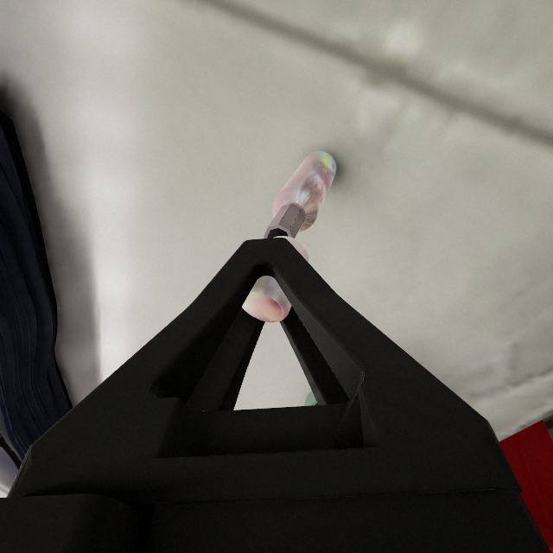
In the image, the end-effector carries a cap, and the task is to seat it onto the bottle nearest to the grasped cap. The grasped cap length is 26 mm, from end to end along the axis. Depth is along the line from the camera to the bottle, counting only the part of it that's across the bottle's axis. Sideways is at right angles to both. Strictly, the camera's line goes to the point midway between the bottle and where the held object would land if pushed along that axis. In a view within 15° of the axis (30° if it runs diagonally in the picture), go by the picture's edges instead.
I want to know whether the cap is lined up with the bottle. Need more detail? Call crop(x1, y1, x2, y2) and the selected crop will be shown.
crop(230, 170, 380, 320)
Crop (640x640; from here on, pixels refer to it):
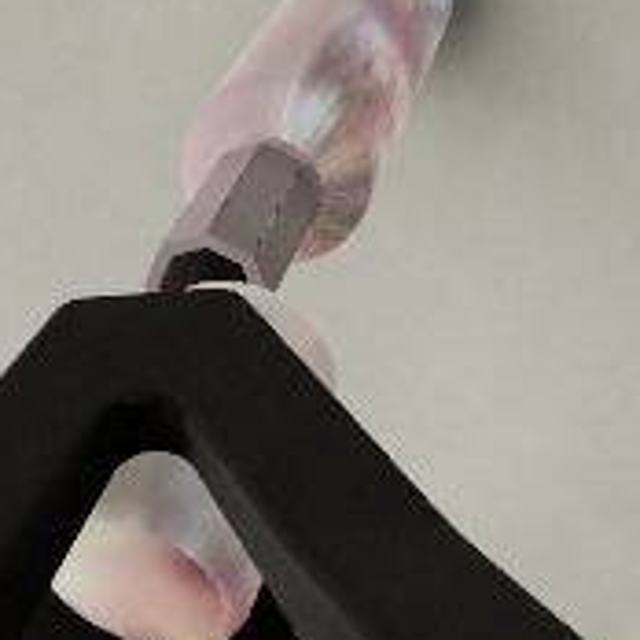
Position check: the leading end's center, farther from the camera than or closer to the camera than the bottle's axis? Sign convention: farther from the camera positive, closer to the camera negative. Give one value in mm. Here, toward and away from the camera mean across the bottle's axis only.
-7.1
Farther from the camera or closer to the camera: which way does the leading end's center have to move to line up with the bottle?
Farther
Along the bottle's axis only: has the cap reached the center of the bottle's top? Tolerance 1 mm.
No
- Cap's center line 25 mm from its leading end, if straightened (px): (157, 533)
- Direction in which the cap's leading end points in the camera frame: [0.33, -0.69, 0.64]
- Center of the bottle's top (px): (206, 292)
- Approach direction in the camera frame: [0.28, -0.56, 0.78]
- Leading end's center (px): (246, 354)
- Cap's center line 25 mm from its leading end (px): (140, 576)
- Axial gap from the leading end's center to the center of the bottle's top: 16.6 mm
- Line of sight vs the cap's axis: 46°
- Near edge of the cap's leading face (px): (283, 290)
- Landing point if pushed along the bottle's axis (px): (290, 265)
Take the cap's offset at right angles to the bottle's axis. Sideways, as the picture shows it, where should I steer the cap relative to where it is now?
Further left
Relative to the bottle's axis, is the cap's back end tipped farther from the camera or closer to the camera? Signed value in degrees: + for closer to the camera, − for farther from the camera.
-12
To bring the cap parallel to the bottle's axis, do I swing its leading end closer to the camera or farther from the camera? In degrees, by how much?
Farther, 12°
